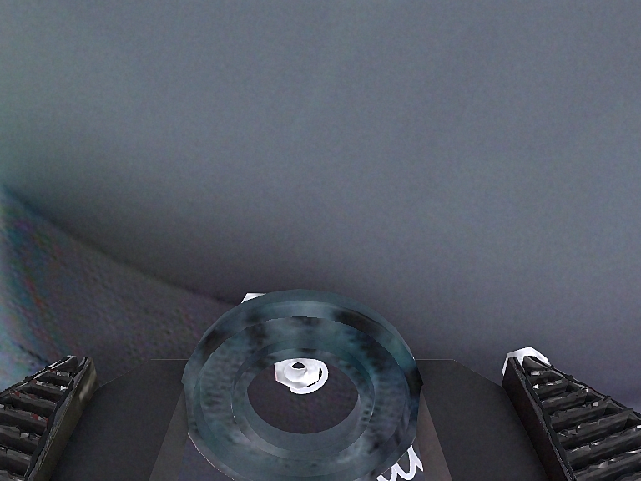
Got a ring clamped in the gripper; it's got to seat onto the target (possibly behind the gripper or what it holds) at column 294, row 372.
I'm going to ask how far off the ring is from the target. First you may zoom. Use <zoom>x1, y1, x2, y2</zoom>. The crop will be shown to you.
<zoom>130, 161, 450, 481</zoom>
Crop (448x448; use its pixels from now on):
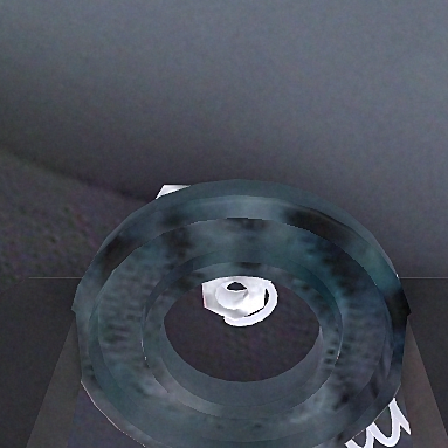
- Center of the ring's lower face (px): x=242, y=321
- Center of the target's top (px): x=230, y=295
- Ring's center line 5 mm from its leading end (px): x=241, y=344
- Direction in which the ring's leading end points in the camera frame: [0.00, -0.39, 0.92]
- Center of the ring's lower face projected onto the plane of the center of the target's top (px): x=244, y=307
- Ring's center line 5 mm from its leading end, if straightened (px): x=238, y=344

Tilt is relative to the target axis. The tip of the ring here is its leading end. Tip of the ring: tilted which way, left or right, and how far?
4° to the left

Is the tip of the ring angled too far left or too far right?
Too far left

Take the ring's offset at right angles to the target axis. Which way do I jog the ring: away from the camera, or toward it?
toward

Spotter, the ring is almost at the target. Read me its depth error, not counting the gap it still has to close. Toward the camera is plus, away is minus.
-1.7 mm

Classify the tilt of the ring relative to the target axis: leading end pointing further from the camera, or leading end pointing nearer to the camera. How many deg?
1° further

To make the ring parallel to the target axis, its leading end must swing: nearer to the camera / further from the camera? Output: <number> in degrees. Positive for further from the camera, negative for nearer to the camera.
-1
